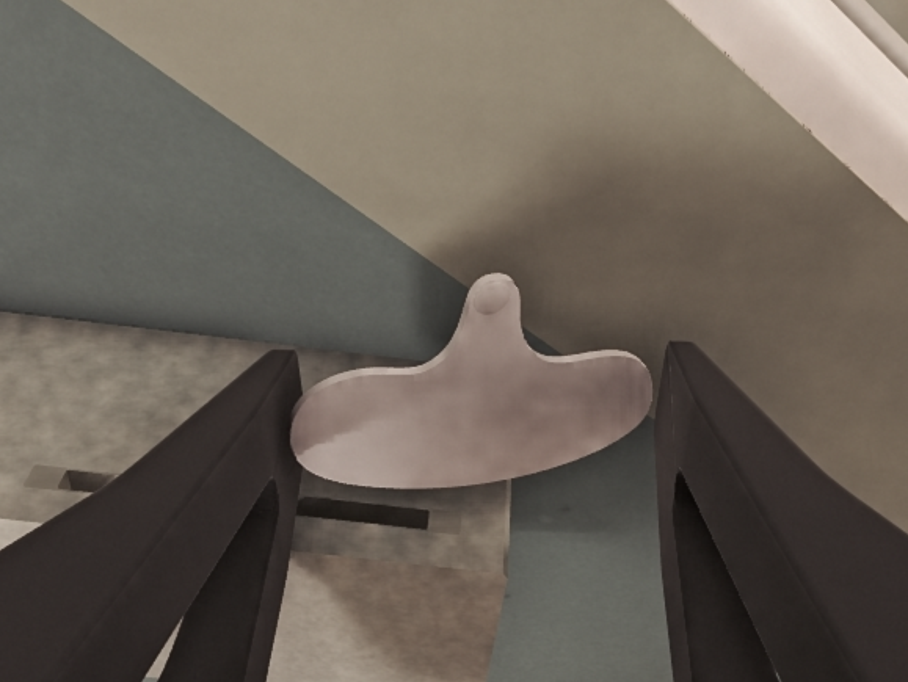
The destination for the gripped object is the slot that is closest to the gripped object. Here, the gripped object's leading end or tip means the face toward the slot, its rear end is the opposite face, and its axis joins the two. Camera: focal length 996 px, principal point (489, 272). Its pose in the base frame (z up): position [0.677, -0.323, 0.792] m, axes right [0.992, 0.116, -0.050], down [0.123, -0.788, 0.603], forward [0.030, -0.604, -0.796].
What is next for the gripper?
Tilt the gripped object's rear end 12 deg closer to the camera, pivoting on its leading end. Twist it 20 deg clockwise, as seen from its rear end. Shift the gripped object 27 mm left and 4 mm farther from the camera. Then push it straight in.
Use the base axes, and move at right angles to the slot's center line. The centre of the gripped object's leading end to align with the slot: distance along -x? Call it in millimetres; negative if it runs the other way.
27
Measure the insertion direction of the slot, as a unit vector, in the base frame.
[0.00, -1.00, 0.00]
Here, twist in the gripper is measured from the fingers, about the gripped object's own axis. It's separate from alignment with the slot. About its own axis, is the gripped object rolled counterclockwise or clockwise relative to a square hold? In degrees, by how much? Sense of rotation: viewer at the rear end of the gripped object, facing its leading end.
Counterclockwise, 20 deg
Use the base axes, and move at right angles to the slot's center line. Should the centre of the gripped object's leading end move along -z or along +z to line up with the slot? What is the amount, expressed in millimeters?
-z, 1 mm
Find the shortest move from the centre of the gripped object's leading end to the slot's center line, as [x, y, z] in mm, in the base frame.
[-26.9, 0.0, -0.6]
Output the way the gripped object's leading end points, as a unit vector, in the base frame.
[0.01, -0.98, 0.20]
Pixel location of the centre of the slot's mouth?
(246, 499)
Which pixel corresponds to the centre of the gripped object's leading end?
(470, 482)
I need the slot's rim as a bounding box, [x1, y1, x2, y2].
[56, 469, 429, 529]
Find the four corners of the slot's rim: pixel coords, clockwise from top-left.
(66, 469), (429, 510), (427, 529), (56, 488)
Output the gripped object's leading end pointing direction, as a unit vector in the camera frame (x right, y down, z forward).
[-0.11, 0.89, 0.43]
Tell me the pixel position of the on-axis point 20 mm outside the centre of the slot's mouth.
(240, 382)
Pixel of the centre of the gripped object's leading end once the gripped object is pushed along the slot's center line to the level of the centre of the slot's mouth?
(462, 528)
